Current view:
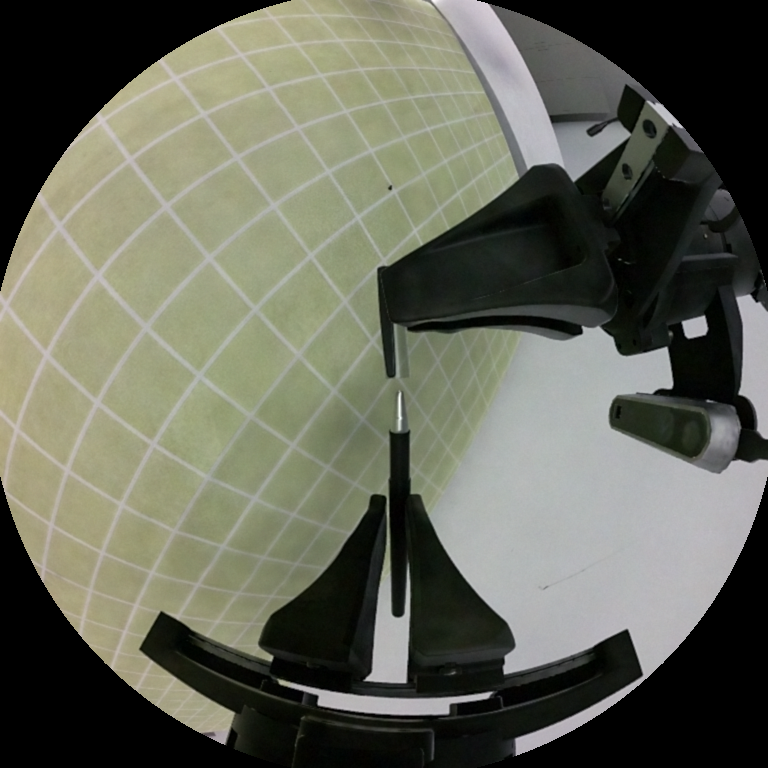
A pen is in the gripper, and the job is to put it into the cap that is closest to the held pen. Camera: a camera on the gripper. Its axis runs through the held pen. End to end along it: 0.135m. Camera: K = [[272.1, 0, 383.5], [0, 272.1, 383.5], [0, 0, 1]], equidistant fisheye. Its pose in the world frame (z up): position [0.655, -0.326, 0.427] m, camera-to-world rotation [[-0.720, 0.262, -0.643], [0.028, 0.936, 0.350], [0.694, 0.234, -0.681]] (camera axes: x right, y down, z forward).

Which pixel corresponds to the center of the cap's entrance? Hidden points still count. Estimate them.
[397, 378]

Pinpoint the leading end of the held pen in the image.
[399, 391]

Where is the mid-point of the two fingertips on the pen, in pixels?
[398, 508]

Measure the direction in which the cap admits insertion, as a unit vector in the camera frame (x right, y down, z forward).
[-0.08, -1.00, 0.02]

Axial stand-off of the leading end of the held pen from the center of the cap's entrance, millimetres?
4.8 mm

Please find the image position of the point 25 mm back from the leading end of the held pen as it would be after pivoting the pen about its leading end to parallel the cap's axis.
[404, 456]

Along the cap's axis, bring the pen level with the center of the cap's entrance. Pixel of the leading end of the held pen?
[398, 378]

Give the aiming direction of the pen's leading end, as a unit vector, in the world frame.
[-0.16, -0.98, -0.15]

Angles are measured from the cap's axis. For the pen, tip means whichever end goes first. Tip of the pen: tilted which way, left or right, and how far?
4° to the right

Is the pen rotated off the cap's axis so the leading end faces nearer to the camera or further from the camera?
Nearer

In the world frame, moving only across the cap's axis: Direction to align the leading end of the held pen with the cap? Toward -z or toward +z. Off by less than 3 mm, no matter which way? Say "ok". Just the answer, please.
ok

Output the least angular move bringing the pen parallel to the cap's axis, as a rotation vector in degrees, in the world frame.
[9, -1, -4]

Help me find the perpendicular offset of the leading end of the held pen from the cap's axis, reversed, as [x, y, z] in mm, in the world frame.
[0.6, -0.2, 0.3]
